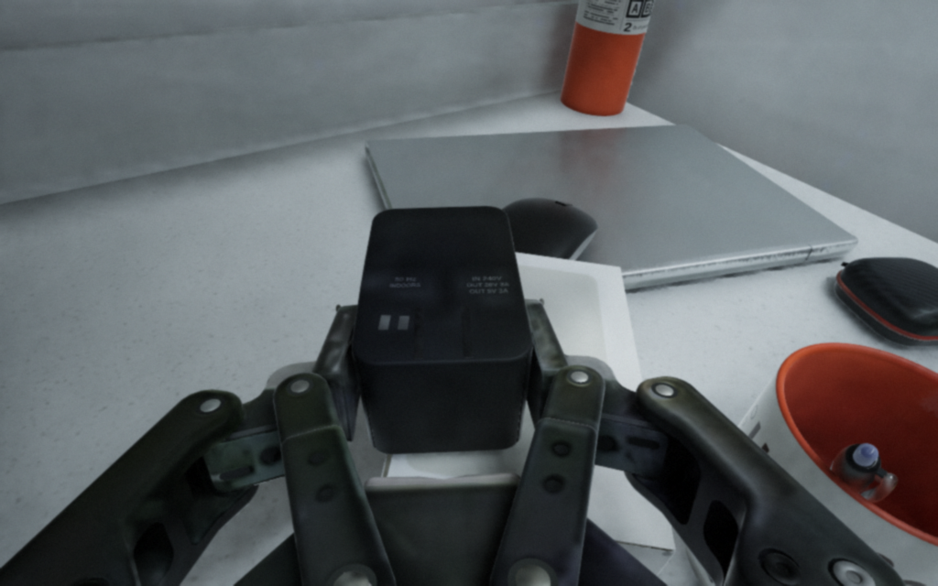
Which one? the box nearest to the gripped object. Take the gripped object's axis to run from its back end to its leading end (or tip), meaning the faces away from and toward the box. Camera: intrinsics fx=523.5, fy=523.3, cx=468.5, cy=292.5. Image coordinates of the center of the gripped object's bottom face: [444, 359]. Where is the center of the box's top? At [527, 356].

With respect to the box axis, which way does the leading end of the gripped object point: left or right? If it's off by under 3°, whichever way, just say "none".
Right

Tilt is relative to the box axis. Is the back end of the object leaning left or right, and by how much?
Left, 4.8°

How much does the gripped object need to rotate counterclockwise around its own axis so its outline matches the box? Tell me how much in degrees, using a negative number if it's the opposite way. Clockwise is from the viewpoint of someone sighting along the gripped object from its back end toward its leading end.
-8.8

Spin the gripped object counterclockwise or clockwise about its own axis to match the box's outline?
Clockwise

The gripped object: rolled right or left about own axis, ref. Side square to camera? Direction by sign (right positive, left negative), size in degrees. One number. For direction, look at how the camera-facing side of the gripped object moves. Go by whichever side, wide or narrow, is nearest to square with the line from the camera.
-0.9

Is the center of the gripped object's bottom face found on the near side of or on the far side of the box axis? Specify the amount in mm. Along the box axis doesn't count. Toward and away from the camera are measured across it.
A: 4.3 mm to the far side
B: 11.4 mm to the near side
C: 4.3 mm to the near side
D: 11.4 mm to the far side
B

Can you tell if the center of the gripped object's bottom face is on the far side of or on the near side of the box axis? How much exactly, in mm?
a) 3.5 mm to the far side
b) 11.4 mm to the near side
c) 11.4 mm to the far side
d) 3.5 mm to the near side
b
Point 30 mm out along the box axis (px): [542, 295]
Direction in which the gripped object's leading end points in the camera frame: [0.00, 0.76, 0.65]
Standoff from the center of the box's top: 2.9 mm
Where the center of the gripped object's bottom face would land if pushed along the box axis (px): [444, 365]
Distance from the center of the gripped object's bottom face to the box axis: 31.4 mm
